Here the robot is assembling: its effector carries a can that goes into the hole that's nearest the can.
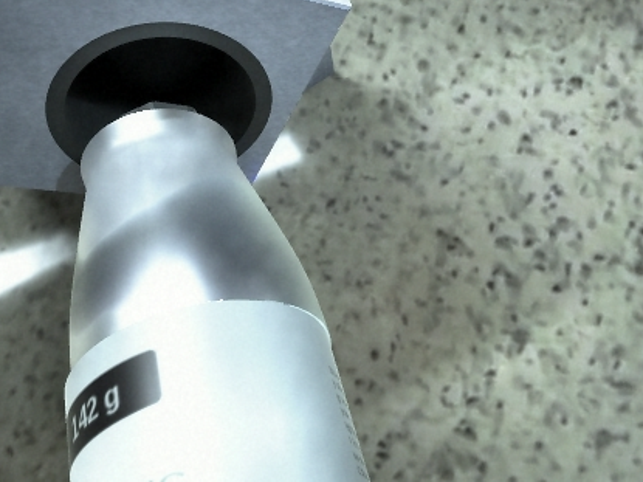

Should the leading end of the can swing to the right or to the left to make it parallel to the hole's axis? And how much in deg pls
1° right
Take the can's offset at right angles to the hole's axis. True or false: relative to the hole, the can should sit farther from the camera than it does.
False
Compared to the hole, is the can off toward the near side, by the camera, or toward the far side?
Toward the far side, 6 mm.
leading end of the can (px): (158,138)
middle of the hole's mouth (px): (163,111)
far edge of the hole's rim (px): (172,172)
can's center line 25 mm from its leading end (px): (172,214)
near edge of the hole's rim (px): (151,37)
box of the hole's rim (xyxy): [64, 37, 255, 174]
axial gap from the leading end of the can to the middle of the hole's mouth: 3 mm
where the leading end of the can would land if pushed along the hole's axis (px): (157,129)
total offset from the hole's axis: 7 mm
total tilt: 1°
